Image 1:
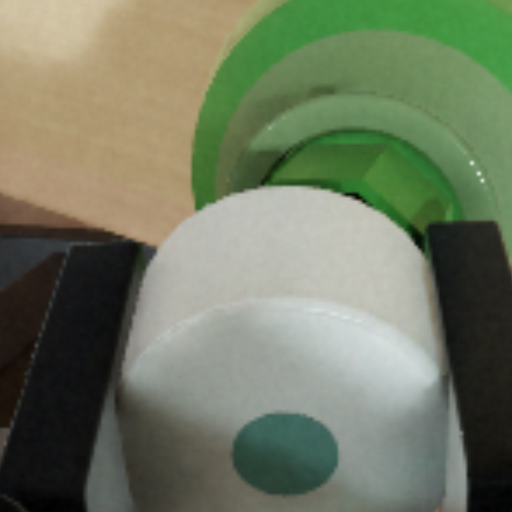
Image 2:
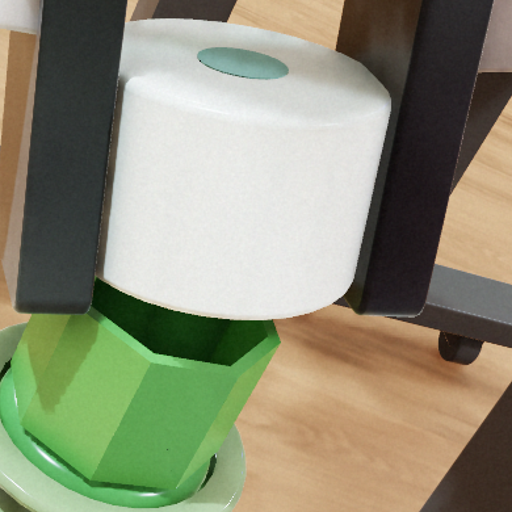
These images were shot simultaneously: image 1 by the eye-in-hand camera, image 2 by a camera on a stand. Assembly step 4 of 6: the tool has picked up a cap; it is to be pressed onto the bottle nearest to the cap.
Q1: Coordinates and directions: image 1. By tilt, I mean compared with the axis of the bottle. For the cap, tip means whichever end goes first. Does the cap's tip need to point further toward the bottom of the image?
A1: Yes
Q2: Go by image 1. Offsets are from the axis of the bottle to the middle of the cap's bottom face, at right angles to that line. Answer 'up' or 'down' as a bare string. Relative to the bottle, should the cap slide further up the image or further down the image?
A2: up
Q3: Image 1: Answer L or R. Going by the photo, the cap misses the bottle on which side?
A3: L
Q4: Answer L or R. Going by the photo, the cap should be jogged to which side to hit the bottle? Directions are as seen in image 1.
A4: R
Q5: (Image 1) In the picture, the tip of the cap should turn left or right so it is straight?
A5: right
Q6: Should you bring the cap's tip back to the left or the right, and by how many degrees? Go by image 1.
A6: The right, 12.6°
